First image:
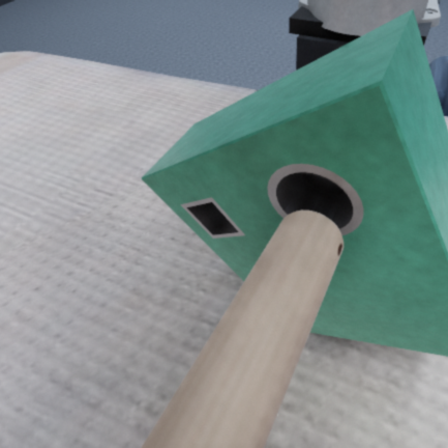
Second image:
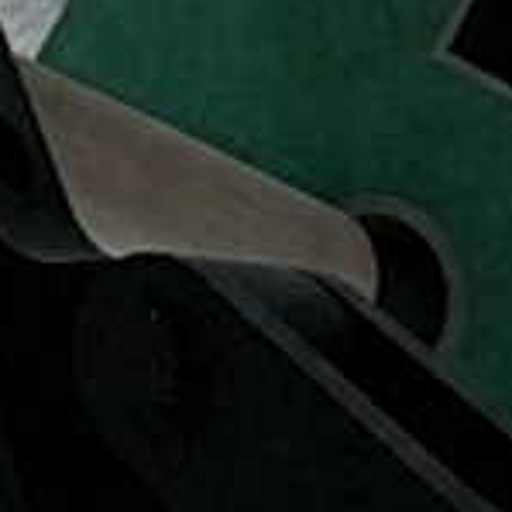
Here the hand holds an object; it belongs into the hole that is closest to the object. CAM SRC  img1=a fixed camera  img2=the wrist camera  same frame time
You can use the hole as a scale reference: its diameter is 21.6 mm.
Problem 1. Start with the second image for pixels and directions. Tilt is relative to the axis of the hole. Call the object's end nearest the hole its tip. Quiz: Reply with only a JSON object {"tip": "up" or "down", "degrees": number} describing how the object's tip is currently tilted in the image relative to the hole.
{"tip": "up", "degrees": 3}
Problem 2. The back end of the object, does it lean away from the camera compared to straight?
No
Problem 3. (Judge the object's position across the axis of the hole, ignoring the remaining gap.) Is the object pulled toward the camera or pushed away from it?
pushed
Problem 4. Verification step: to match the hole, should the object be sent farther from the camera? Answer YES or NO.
NO
